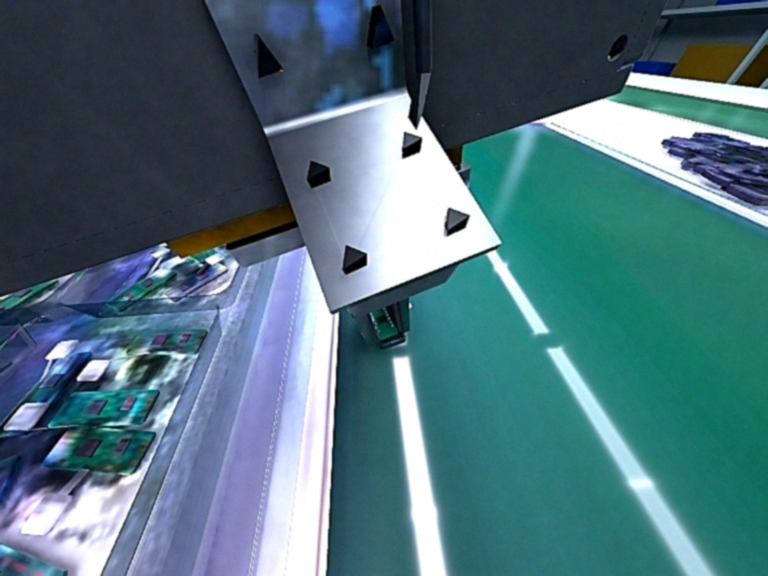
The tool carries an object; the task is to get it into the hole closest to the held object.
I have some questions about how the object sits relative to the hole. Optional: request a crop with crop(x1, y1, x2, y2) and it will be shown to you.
crop(350, 280, 450, 380)
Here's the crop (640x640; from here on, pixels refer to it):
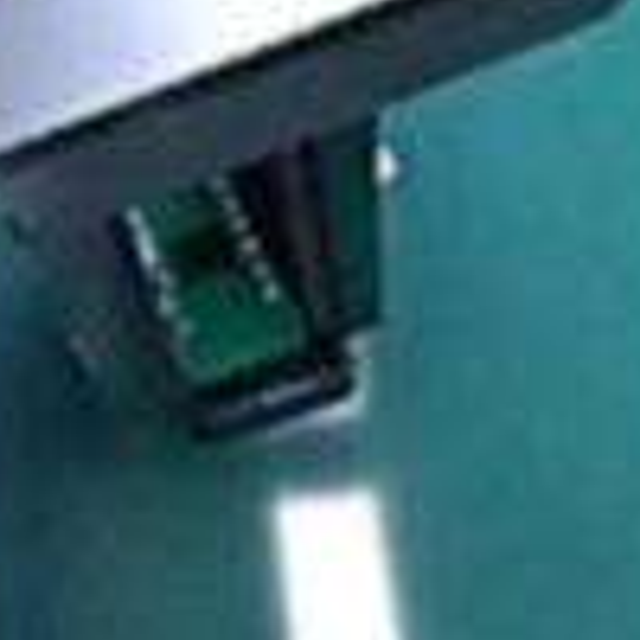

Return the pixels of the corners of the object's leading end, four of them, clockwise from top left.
x=91, y=153, x=200, y=110, x=315, y=339, x=189, y=390

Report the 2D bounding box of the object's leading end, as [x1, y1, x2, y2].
[91, 110, 315, 390]

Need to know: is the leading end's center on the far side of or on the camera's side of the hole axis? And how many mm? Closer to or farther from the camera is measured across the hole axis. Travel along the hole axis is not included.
3.1 mm to the camera's side

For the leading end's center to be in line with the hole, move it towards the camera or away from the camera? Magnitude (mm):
3.1 mm away

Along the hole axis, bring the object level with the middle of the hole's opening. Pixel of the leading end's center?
x=194, y=280

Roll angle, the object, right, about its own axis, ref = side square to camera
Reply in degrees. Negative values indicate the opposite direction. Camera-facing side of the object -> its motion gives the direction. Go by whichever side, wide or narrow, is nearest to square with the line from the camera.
6

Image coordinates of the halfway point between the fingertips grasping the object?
x=201, y=255

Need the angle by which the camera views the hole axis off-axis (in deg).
38

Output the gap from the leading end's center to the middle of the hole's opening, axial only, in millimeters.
5.8

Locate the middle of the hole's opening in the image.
x=213, y=252

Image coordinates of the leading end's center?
x=195, y=239
